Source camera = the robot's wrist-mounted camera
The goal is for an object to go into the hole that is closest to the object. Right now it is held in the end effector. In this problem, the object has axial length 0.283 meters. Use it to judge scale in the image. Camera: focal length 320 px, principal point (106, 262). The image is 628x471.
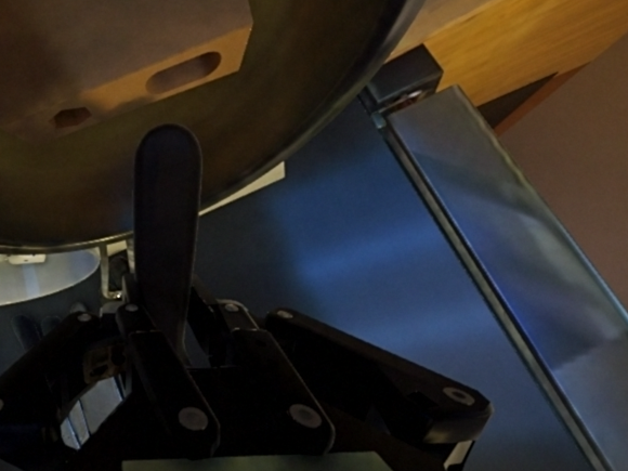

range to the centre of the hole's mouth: 15.5 cm
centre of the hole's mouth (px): (182, 74)

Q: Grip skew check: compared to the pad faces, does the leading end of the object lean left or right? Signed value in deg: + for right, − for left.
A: -1

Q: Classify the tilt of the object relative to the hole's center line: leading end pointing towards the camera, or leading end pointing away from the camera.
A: towards

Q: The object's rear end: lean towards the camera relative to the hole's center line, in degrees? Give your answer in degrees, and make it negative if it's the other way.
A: -13
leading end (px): (168, 122)
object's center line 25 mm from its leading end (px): (166, 183)
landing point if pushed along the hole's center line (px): (159, 85)

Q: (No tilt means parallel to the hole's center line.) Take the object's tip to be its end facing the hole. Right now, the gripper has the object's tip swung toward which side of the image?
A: Right

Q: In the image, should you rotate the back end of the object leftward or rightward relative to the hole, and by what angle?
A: Rightward, 17°
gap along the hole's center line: 16.0 mm

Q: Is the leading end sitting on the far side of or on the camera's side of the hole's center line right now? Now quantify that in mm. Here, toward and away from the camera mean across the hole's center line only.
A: far side, 1.1 mm
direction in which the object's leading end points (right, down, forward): [-0.03, -0.94, -0.33]
